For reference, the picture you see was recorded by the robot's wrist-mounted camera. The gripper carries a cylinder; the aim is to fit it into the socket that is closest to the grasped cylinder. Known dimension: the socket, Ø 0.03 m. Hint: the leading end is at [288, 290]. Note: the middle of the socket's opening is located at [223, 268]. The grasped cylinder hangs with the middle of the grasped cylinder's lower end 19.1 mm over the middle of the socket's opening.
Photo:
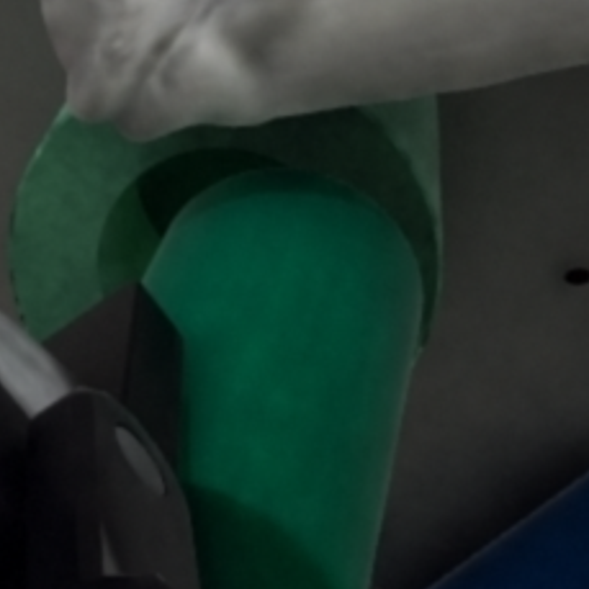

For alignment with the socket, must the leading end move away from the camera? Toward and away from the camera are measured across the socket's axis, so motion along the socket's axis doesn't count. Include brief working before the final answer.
Leading end at [288, 290], socket at [223, 268]
Gap along the axis ≈ 19.1 mm
Pushed straight in, it lands at [299, 227]
Its miss has a component of 56.6 px towards the camera
Scale that way ≈ 7.93 px/mm
Offset = 56.6 / 7.93 = 7.1 mm
Final answer: Yes
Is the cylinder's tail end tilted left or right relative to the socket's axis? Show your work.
Leading end at [288, 290]
50 mm back along its center line: [198, 558]
If it were straight, that would be at [247, 528]
The difference has a component of 41.9 px left
At about 12.2 px/mm, that's 41.9 / 12.2 = 3.4 mm
Its tail end leans asin(3.4 / 50) = 4° that way, so its leading end points right
Final answer: Left
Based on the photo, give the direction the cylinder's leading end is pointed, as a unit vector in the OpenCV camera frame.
[0.16, -0.45, 0.88]
